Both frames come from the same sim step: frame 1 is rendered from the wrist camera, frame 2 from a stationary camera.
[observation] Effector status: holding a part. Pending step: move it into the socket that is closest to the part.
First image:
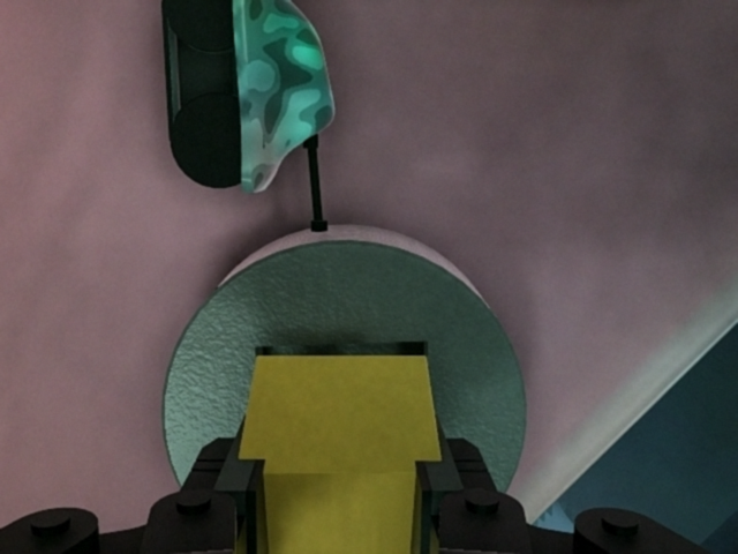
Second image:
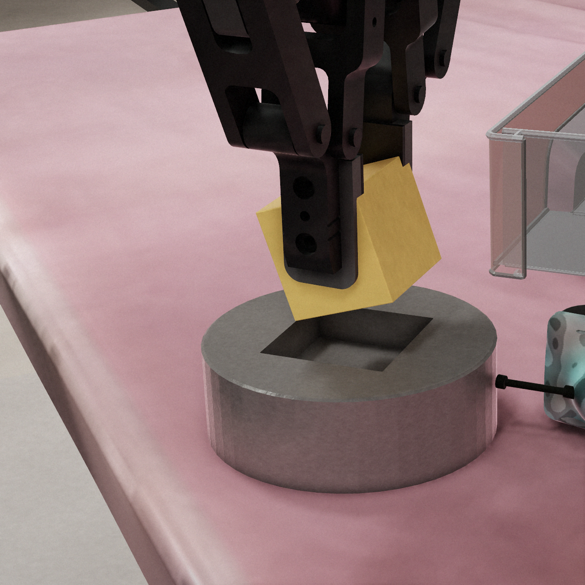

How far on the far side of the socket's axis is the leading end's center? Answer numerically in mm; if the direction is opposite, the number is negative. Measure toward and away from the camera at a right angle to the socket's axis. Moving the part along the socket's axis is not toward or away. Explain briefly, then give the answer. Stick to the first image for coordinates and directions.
The first image: leading end at (341, 417), socket at (344, 421)
The second image: leading end at (369, 289), socket at (348, 335)
Let g be the gap along the axis, d the offset away from the first image's camera, and s the offset to the right in the first image
s ≈ -0.7 mm
In the first image it looks -0.9 mm out along the axis: 0.37 g + 0.93 d = -0.9
In the second image it looks 12.7 mm out along the axis: 0.92 g + 0.2 d - 0.35 s = 12.7
Solving: g = 15.1 mm, d = -7.0 mm
So: -7.0

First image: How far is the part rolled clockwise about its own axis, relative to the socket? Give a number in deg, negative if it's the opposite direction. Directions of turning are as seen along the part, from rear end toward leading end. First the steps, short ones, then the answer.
Across its leading end, its midline runs from (261, 417) to (422, 416)
Matched to the socket, that would run from (261, 420) to (422, 414)
So it's rolled about 2° clockwise
So: 2

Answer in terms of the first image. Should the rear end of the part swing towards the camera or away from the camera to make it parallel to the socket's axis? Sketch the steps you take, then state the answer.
If it were straight, the part would be seen about 22° from end-on
It's seen about 40° from end-on
Its rear end leans 40 - 22 = 18° away from the camera, so its leading end points towards the camera
So: Towards

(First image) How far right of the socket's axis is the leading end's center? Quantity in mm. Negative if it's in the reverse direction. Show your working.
Leading end at (341, 417), socket at (344, 421)
Gap along the axis ≈ 15.2 mm
Pushed straight in, it lands at (343, 392)
Its miss has a component of 2.9 px left
Scale that way ≈ 4.28 px/mm
Offset = 2.9 / 4.28 = 0.7 mm
So: -0.7

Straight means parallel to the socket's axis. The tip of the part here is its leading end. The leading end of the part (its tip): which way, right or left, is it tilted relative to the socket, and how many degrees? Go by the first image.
Left, 2°

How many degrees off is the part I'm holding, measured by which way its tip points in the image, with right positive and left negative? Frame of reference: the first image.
-2°
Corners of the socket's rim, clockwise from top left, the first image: (254, 346), (427, 340), (430, 493), (264, 499)
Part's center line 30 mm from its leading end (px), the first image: (340, 527)
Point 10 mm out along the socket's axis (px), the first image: (343, 438)
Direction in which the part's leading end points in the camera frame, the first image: [-0.02, -0.50, 0.87]
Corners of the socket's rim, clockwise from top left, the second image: (259, 352), (317, 302), (433, 318), (382, 371)
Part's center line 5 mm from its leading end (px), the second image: (363, 273)
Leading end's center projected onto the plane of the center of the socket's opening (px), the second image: (370, 338)

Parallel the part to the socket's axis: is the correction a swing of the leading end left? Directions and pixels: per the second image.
Yes

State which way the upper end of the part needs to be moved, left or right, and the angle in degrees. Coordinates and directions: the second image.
Right, 17 degrees

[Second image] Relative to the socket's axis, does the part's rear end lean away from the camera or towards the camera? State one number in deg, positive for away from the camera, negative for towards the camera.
8

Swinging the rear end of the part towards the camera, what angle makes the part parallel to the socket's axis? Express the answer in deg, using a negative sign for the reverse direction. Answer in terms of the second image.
8
